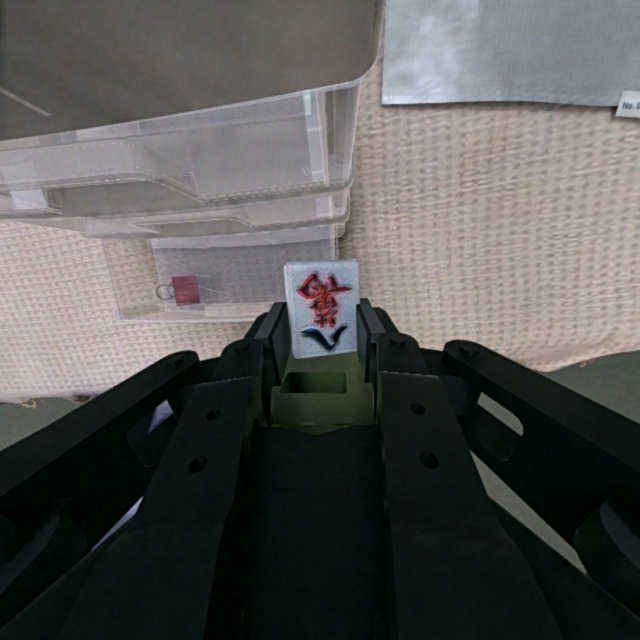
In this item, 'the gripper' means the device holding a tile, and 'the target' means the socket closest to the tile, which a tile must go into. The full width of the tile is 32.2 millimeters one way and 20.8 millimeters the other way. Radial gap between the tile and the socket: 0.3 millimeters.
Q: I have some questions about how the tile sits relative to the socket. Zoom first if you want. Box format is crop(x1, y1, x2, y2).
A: crop(230, 210, 410, 390)
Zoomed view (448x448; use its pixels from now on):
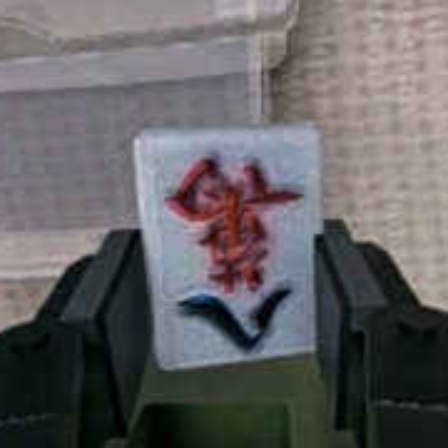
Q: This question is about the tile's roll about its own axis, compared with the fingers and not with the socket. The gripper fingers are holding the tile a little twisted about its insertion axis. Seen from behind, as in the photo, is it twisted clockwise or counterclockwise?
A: Counterclockwise
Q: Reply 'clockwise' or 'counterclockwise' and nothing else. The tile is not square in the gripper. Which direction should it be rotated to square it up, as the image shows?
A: clockwise
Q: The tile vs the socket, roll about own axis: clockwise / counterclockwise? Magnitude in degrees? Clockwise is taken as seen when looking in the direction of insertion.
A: counterclockwise, 17 degrees
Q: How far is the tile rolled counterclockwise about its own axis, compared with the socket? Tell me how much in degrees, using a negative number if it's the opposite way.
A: 17
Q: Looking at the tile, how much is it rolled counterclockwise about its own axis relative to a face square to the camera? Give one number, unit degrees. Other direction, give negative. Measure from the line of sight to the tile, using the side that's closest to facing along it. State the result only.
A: 12
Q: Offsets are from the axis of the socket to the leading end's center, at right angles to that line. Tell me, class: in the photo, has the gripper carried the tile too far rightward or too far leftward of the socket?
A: It has carried it too far rightward.
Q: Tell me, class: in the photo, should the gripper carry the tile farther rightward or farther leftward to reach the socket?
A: It should carry it farther leftward.
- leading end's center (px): [233, 345]
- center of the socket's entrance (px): [210, 427]
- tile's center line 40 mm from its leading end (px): [222, 142]
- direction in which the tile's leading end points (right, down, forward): [0.05, 0.98, 0.20]
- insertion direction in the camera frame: [0.04, 0.97, 0.22]
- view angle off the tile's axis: 71 degrees
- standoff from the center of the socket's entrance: 17.8 mm
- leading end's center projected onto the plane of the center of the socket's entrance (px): [236, 426]
